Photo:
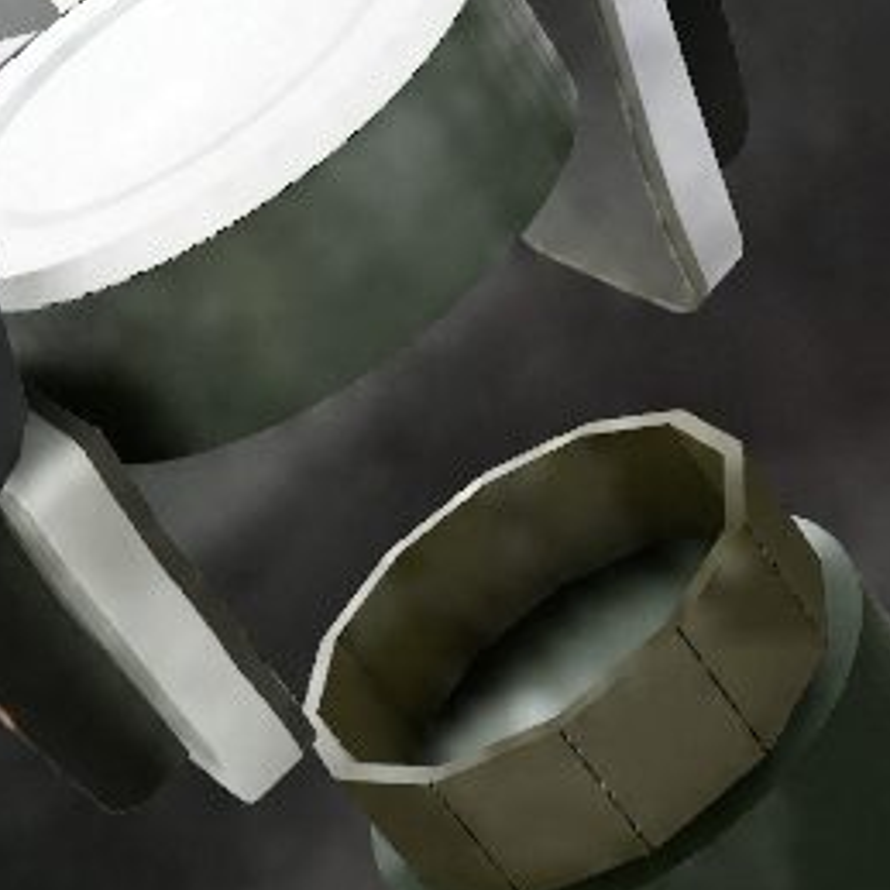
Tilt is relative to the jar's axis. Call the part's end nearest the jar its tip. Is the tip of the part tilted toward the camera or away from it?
away

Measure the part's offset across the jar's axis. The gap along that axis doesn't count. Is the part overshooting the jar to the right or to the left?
right

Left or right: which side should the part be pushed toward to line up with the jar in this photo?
left
